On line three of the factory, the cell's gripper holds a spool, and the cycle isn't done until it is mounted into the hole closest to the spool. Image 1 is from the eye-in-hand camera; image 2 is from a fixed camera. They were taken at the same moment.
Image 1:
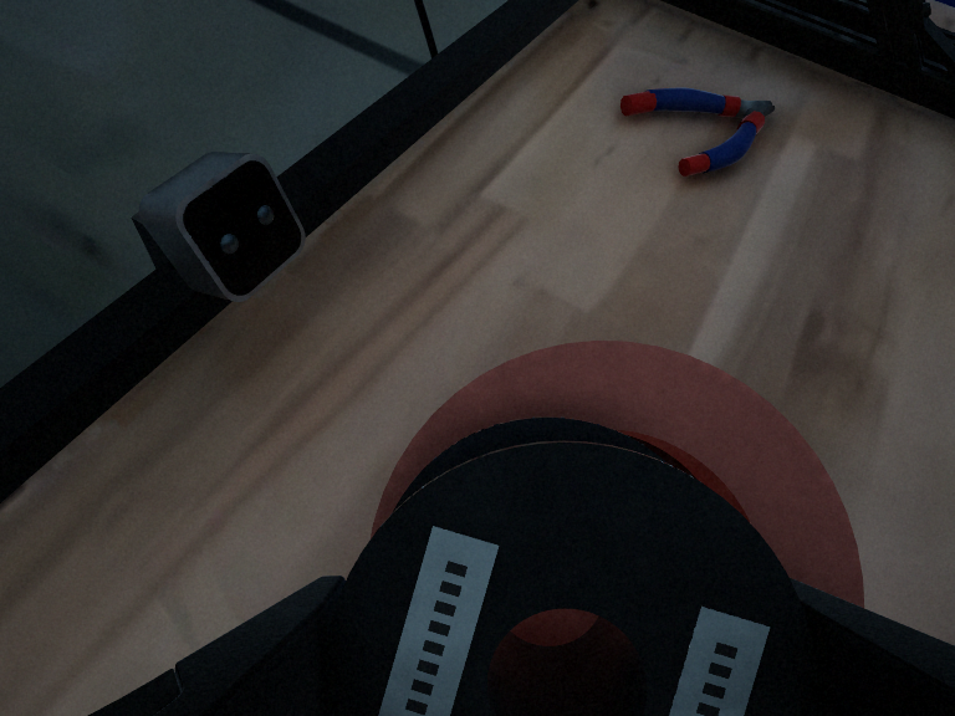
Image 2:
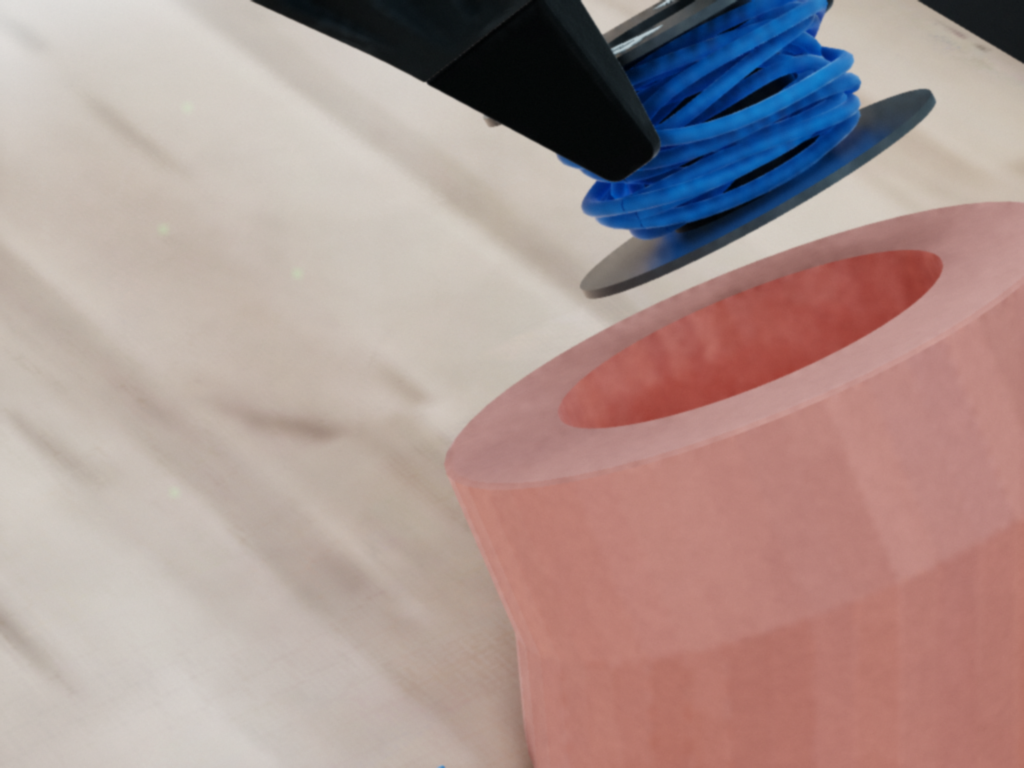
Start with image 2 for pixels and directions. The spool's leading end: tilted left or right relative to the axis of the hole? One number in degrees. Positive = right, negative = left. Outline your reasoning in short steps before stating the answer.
Leading end at (758, 197)
30 mm back along its center line: (676, 49)
If it were straight, that would be at (696, 41)
The difference has a component of 21.4 px left
At about 5.7 px/mm, that's 21.4 / 5.7 = 3.8 mm
Its rear end leans asin(3.8 / 30) = 7° that way, so its leading end points right
Answer: 7

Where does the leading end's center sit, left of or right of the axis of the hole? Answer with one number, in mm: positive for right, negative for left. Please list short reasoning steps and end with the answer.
Leading end at (758, 197), hole at (748, 337)
Gap along the axis ≈ 20.2 mm
Pushed straight in, it lands at (800, 300)
Its miss has a component of 61.6 px right
Scale that way ≈ 5.66 px/mm
Offset = 61.6 / 5.66 = 10.9 mm
Answer: 10.9

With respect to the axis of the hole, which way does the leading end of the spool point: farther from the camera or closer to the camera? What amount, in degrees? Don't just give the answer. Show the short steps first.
If it were straight, the spool would be seen about 79° from end-on
It's seen about 83° from end-on
Its rear end leans 83 - 79 = 4° farther from the camera, so its leading end points closer to the camera
Answer: closer, 4°

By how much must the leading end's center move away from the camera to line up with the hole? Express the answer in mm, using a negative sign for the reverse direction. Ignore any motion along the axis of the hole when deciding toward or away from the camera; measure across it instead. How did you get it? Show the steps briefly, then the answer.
Image 2: leading end at (758, 197), hole at (748, 337)
Image 1: leading end at (548, 590), hole at (609, 584)
Let g be the gap along the axis, d the offset away from image 2's camera, and s the offset to the right in image 2
s ≈ 10.9 mm
In image 2 it looks 22.3 mm out along the axis: 0.97 g + 0.23 d = 22.3
In image 1 it looks -11.0 mm across the axis (right is positive): -1.0 d + 0.06 s = -11.0
Solving: g = 20.2 mm, d = 11.7 mm
Answer: -11.7

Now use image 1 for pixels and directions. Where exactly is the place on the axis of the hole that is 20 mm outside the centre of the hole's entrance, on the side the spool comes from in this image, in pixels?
(625, 607)

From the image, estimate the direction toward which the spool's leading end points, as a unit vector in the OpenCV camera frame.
[0.04, -0.01, 1.00]

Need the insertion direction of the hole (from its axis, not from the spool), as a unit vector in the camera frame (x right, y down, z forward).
[0.05, 0.13, 0.99]

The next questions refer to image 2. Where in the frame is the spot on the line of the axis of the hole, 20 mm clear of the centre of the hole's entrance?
(706, 233)

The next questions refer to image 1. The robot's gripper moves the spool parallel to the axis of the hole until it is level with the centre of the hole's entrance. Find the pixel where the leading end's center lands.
(542, 569)
